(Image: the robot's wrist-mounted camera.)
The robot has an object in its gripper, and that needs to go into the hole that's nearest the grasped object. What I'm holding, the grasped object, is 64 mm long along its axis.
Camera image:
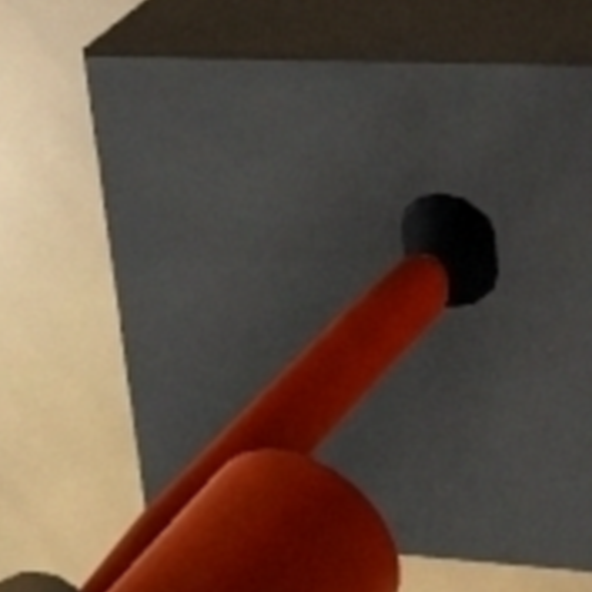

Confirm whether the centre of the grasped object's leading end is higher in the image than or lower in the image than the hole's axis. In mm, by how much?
0 mm
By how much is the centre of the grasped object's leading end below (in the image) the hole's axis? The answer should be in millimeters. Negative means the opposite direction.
0
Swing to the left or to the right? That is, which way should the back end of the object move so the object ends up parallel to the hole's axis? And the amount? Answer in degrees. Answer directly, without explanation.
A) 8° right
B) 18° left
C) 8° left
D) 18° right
A
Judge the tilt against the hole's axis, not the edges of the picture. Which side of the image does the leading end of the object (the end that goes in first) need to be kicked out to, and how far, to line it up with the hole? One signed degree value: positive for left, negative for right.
8°
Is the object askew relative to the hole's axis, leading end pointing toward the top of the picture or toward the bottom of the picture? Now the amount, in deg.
7° up
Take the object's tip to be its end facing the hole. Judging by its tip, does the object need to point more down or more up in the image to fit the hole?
down
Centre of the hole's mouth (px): (449, 250)
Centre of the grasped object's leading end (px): (431, 275)
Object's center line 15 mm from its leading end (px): (287, 429)
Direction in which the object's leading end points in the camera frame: [0.50, -0.49, 0.71]
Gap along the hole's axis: 3 mm
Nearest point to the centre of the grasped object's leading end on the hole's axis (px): (432, 273)
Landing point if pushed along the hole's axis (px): (449, 253)
